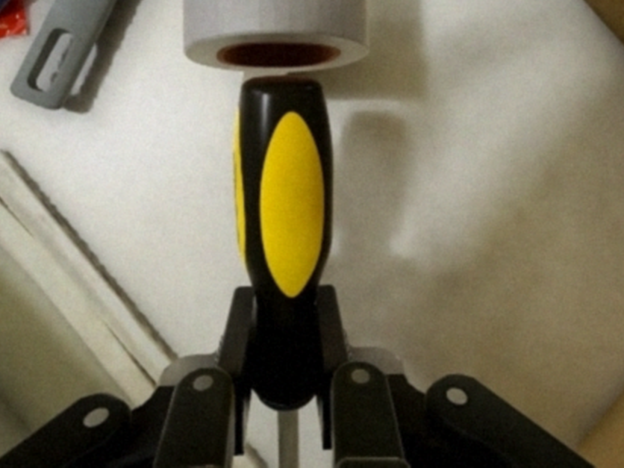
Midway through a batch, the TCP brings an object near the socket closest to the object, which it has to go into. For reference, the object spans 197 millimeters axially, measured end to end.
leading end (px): (281, 75)
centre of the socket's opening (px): (278, 56)
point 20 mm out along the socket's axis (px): (280, 125)
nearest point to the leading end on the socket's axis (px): (279, 80)
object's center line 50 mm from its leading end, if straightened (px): (286, 267)

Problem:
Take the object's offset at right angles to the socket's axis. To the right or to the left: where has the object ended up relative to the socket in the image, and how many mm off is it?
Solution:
To the right, 0.7 mm

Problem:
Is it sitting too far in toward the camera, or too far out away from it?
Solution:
Too far in toward the camera

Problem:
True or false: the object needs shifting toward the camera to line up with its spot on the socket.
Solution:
False

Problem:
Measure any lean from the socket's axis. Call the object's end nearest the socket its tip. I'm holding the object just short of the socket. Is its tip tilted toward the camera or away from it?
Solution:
Toward the camera.

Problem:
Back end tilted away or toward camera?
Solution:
away
